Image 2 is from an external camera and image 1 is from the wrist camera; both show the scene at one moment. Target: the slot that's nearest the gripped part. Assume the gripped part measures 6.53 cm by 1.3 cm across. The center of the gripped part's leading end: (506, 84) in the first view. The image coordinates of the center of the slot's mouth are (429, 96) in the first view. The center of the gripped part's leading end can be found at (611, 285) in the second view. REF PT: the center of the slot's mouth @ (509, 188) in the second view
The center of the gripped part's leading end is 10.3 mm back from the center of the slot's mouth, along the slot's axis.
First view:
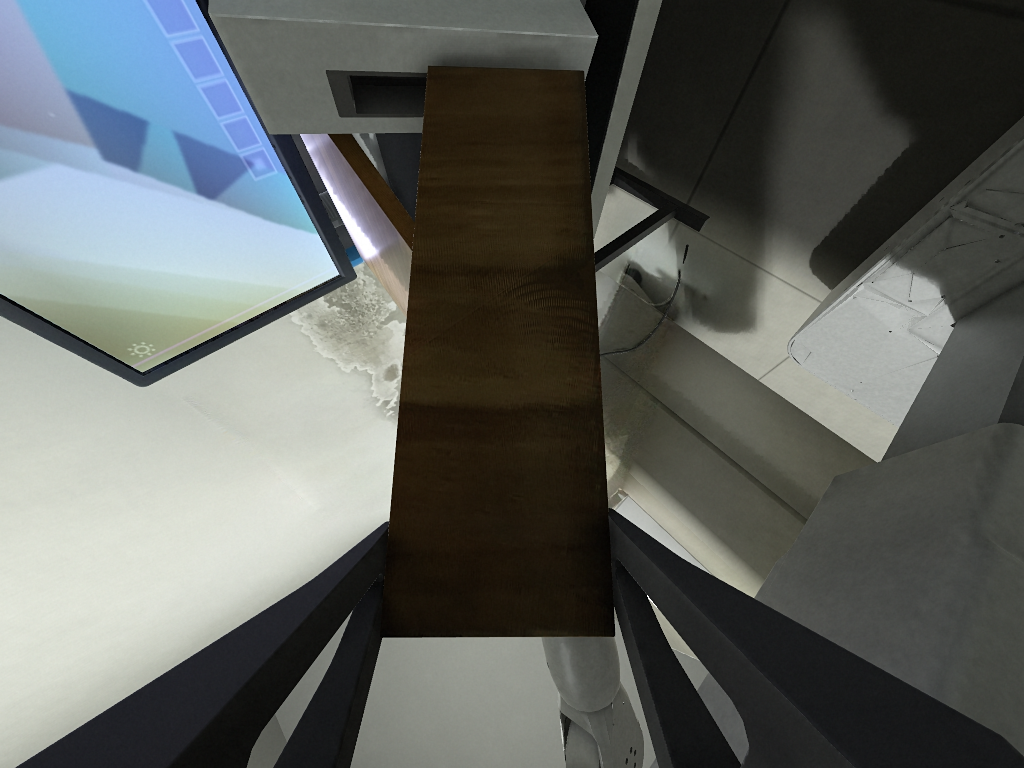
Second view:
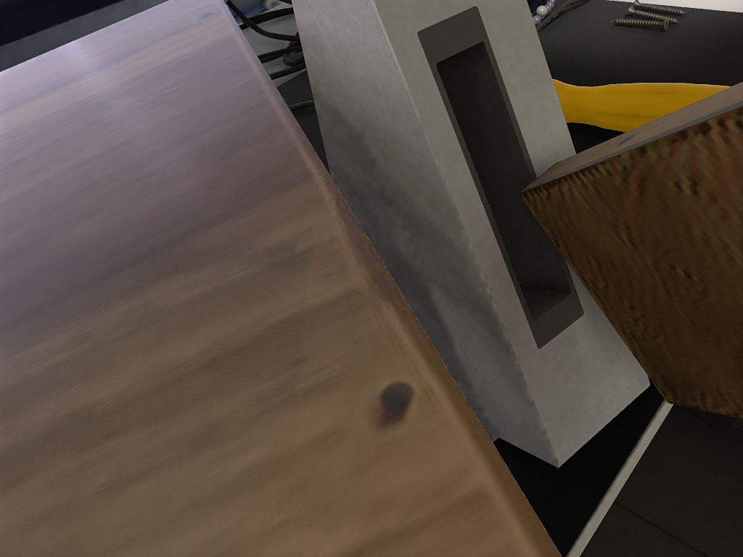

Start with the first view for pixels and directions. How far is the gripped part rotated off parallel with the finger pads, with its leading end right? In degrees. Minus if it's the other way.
2
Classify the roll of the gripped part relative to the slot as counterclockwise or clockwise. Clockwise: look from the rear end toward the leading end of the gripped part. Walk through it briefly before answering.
Across its leading end, its midline runs from (430, 82) to (581, 86)
Matched to the slot, that would run from (429, 69) to (578, 98)
So it's rolled about 8° counterclockwise
So: counterclockwise
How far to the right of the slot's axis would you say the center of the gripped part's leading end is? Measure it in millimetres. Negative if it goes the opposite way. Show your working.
Leading end at (506, 84), slot at (429, 96)
Gap along the axis ≈ 10.3 mm
Pushed straight in, it lands at (500, 69)
Its miss has a component of 76.2 px right
Scale that way ≈ 2.26 px/mm
Offset = 76.2 / 2.26 = 33.7 mm
So: 33.7
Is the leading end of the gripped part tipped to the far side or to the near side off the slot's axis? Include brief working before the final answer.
If it were straight, the gripped part would be seen about 33° from end-on
It's seen about 35° from end-on
Its rear end leans 35 - 33 = 2° to the far side, so its leading end points to the near side
So: near side
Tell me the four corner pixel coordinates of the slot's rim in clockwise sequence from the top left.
(346, 75), (503, 79), (499, 113), (356, 113)
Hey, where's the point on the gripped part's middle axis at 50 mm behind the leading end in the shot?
(505, 180)
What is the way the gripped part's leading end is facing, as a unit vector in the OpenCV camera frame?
[0.01, -0.97, 0.23]
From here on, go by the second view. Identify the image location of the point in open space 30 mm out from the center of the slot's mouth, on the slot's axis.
(613, 182)
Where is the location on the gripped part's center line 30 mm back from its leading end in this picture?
(710, 279)
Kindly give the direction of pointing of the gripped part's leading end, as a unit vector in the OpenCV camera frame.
[-0.25, 0.05, 0.97]
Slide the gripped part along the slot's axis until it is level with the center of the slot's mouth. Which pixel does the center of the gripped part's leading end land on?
(579, 281)
